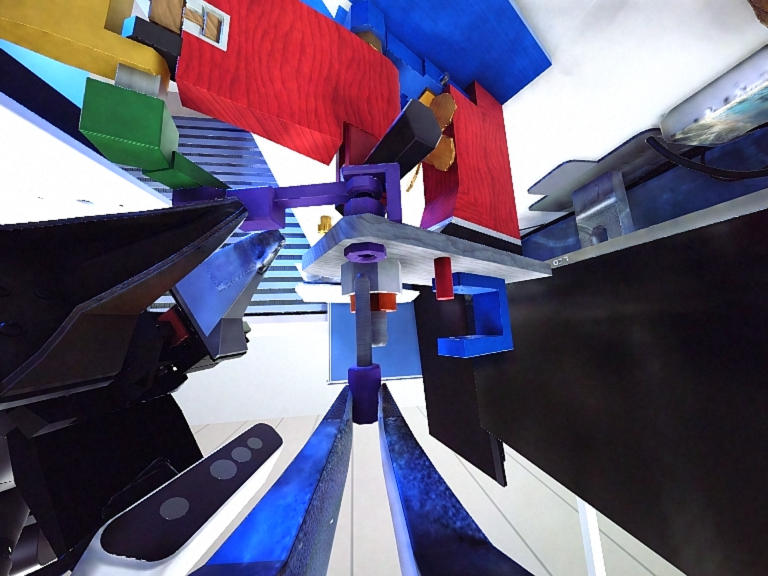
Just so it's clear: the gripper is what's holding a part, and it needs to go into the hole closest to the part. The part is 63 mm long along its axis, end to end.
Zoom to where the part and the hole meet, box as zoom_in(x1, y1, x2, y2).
zoom_in(310, 240, 420, 350)
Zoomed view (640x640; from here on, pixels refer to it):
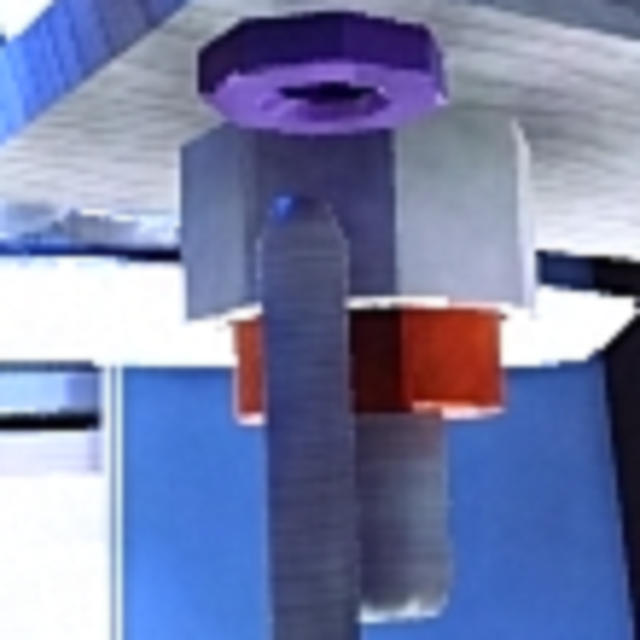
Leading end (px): (300, 198)
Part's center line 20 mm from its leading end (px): (308, 447)
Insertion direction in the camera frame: [-0.04, -0.99, 0.16]
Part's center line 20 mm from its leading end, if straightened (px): (306, 447)
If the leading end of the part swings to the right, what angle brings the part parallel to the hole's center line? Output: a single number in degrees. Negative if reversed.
1
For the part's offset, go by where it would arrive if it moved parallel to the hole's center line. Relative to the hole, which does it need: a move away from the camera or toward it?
toward
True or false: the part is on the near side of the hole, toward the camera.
False
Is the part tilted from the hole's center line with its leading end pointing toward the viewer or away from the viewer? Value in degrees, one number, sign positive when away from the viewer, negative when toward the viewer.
0
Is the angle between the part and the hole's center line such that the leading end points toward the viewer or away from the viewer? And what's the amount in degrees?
0°
